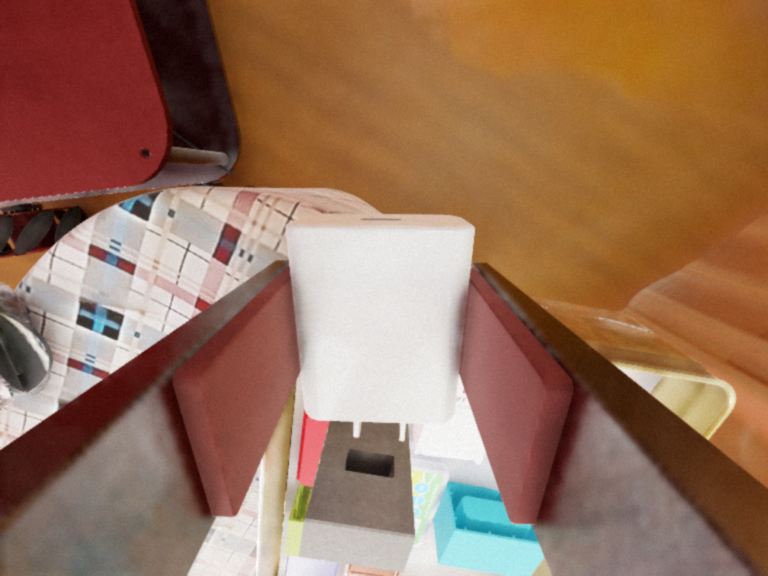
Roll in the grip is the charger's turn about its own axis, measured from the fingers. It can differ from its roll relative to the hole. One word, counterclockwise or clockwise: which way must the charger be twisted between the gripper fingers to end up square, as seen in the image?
counterclockwise

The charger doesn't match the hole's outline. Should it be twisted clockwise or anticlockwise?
anticlockwise

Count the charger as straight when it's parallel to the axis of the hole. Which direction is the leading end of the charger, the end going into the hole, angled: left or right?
right

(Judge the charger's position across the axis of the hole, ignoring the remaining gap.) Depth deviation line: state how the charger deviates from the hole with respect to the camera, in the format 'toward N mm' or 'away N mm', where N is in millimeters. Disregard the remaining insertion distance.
toward 4.6 mm
